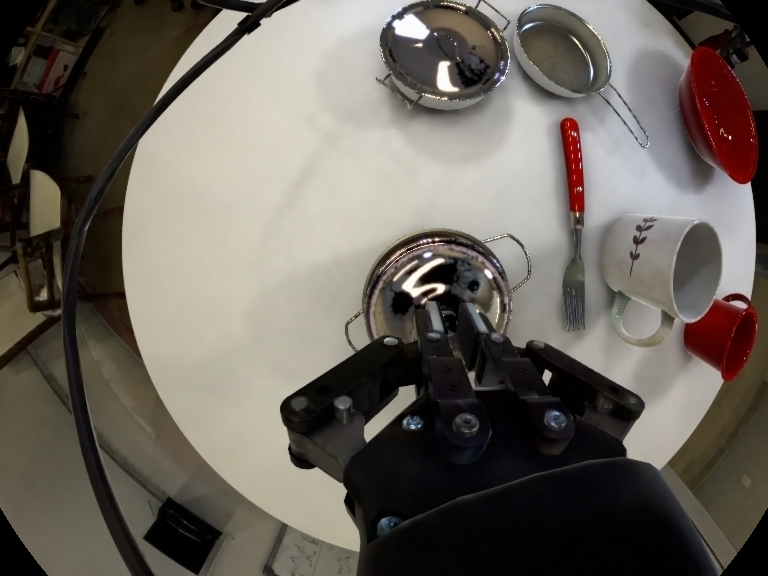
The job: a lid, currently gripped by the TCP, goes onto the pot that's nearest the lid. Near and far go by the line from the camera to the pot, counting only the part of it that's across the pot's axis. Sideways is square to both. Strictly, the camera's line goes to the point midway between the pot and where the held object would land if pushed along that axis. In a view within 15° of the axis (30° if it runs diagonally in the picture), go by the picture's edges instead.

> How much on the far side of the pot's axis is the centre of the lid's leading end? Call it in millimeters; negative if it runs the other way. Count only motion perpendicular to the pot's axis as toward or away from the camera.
5.1

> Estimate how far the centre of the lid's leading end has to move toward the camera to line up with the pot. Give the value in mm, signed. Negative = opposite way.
5.1

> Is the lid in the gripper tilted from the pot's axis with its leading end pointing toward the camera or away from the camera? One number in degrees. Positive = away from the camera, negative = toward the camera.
-2

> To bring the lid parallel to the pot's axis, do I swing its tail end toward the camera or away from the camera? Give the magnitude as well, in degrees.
toward, 2°

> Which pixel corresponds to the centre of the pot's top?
x=438, y=305

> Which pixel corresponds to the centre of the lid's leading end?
x=440, y=314

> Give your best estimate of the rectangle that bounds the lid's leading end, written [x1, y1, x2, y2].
[364, 237, 512, 380]

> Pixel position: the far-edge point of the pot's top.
x=461, y=367

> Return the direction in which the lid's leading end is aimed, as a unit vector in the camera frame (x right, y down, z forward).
[0.02, -0.24, 0.97]

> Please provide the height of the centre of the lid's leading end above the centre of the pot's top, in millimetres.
4.4 mm

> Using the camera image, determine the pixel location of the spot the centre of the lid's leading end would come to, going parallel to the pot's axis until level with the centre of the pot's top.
x=439, y=312
